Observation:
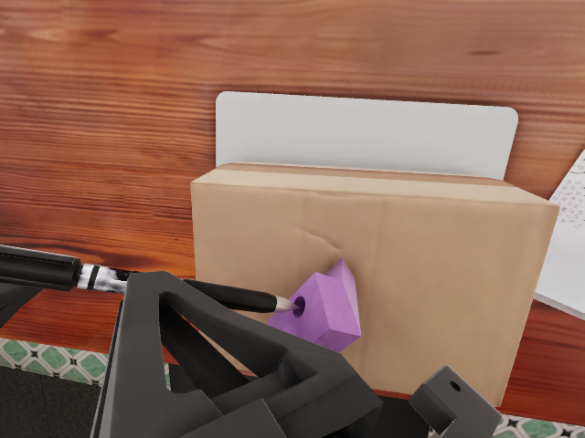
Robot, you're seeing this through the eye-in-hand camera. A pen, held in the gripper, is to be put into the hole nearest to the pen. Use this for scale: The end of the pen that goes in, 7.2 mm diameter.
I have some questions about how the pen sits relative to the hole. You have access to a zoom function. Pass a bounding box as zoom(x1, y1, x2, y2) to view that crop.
zoom(240, 240, 340, 340)
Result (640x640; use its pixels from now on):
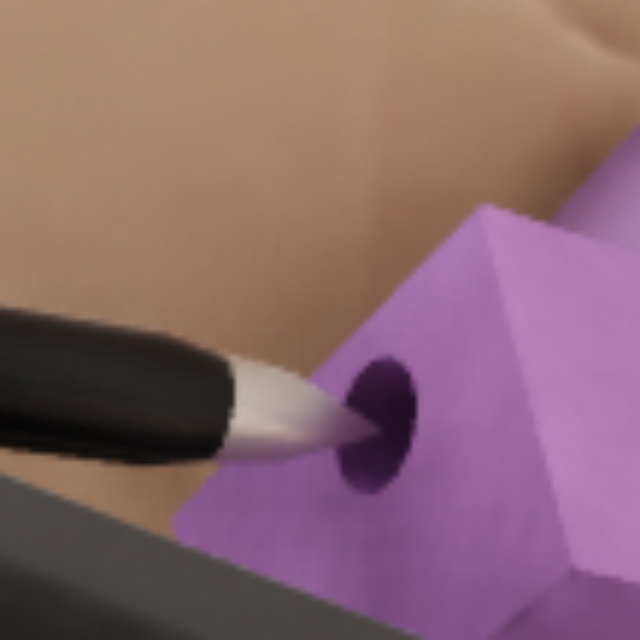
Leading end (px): [384, 431]
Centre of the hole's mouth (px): [375, 425]
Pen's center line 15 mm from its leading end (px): [209, 406]
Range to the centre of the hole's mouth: 16.5 cm
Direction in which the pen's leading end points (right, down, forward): [0.87, 0.25, 0.44]
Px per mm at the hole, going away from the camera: 7.1
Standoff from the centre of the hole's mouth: 1.6 mm
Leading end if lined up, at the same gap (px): [359, 421]
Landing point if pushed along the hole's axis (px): [401, 435]
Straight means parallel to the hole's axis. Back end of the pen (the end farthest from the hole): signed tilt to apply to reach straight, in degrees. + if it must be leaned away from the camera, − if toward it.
-3°
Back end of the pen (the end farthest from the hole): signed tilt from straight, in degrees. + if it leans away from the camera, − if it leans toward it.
3°
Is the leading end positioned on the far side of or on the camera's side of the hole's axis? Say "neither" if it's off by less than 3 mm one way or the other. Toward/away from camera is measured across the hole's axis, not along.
Camera's side
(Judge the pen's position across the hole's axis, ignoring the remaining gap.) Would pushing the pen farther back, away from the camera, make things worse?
No
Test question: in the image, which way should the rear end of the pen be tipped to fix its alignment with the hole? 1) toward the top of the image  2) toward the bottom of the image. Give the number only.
1
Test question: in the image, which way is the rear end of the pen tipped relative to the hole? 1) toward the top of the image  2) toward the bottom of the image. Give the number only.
2
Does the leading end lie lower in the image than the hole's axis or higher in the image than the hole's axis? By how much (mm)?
0.3 mm lower
